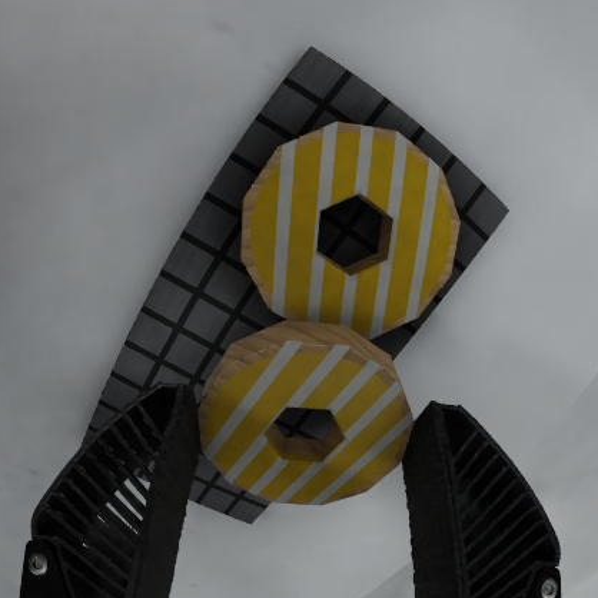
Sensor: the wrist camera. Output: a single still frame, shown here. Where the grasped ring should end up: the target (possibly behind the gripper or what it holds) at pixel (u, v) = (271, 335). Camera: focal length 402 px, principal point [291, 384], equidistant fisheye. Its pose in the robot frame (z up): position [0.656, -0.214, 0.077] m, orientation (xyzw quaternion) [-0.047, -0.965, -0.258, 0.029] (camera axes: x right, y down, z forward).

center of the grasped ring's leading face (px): [304, 411]
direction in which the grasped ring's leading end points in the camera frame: [0.03, -0.57, 0.82]
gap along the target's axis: 14.7 mm
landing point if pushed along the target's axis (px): [299, 384]
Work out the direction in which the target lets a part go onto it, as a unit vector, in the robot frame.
[0.00, 0.00, -1.00]
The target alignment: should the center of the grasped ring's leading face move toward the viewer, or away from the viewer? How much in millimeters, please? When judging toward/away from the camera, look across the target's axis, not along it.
17.5 mm toward
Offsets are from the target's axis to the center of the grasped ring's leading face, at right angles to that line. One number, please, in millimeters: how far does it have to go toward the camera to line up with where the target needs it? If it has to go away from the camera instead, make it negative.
+17.5 mm
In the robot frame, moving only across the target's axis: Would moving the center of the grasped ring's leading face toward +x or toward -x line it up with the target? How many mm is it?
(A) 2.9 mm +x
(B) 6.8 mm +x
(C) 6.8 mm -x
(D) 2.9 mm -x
B
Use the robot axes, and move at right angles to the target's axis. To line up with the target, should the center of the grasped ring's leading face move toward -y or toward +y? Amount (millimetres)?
17.2 mm -y
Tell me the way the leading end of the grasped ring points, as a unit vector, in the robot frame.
[-0.11, -0.08, -0.99]
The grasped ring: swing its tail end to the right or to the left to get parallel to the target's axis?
right
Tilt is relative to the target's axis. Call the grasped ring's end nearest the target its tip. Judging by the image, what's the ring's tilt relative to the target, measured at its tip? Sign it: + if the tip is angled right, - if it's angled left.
7°
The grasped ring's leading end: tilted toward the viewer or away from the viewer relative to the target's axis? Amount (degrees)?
4 deg toward
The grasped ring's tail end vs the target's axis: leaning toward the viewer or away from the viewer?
away
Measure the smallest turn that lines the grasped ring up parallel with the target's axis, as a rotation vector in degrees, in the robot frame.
[5, -6, 0]
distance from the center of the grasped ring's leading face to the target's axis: 18.5 mm
